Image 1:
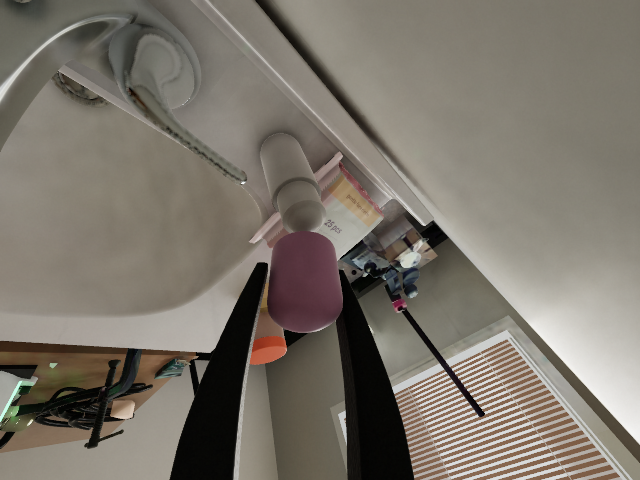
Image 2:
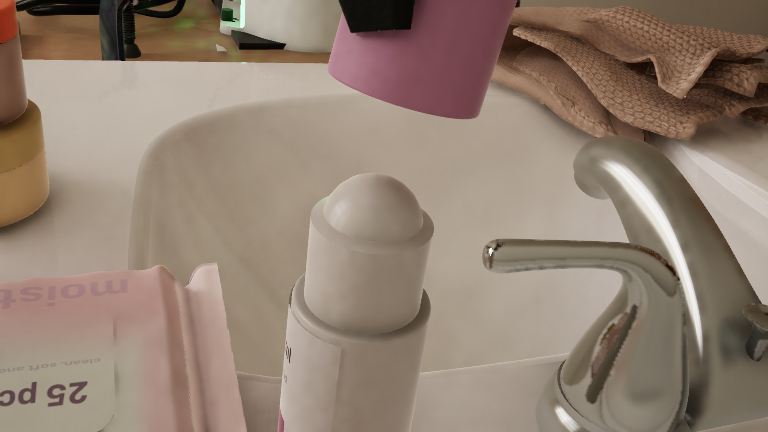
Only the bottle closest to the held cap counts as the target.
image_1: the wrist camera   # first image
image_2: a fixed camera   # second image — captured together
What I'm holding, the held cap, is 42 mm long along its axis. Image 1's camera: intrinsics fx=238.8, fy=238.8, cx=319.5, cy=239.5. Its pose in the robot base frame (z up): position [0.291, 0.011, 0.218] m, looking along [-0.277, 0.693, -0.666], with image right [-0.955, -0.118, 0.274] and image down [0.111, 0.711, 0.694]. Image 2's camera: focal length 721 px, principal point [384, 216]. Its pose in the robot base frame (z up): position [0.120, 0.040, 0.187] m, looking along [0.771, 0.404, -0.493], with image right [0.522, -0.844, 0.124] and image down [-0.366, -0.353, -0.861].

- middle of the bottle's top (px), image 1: [308, 230]
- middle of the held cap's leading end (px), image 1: [304, 255]
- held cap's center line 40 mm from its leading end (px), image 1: [305, 317]
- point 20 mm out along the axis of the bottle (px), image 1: [317, 252]
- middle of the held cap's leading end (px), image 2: [403, 91]
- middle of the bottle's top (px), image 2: [378, 179]
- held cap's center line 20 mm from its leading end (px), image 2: [429, 5]
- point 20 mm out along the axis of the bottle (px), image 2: [389, 99]
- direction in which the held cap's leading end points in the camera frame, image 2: [-0.28, 0.90, 0.34]
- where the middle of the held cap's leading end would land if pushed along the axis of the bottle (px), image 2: [392, 167]
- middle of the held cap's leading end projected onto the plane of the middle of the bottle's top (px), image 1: [296, 232]

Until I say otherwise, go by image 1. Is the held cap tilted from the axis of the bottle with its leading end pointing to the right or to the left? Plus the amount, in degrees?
right, 11°

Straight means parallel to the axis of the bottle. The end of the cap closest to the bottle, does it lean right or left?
It leans right.

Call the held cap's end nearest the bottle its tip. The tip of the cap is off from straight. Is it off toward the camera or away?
away

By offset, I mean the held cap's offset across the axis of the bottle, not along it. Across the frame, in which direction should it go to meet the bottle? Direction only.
right

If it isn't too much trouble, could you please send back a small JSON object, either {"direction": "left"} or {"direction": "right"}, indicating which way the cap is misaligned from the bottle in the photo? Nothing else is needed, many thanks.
{"direction": "left"}

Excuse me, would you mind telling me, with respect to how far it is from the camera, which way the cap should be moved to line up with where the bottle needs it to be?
Farther from the camera

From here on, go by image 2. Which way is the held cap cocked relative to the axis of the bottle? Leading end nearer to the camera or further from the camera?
nearer
